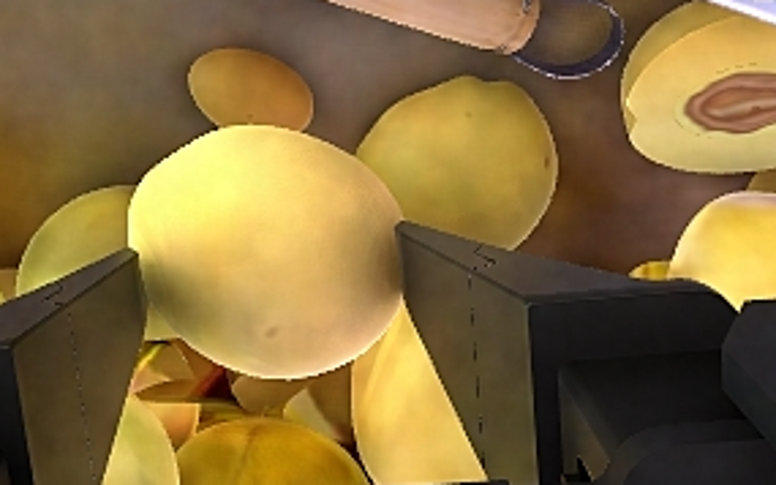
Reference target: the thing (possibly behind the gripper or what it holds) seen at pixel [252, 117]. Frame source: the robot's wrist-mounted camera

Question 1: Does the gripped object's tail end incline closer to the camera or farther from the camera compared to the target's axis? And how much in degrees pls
Closer, 4.6 deg
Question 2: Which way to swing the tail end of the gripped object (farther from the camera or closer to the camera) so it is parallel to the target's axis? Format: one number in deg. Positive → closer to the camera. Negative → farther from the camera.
-4.6
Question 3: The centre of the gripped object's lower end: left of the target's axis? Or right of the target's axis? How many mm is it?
Right, 1 mm
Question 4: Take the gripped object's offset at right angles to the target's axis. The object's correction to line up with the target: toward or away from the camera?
Toward
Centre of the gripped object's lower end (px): (268, 238)
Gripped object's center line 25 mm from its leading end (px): (278, 320)
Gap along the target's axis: 43 mm
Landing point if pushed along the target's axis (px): (256, 129)
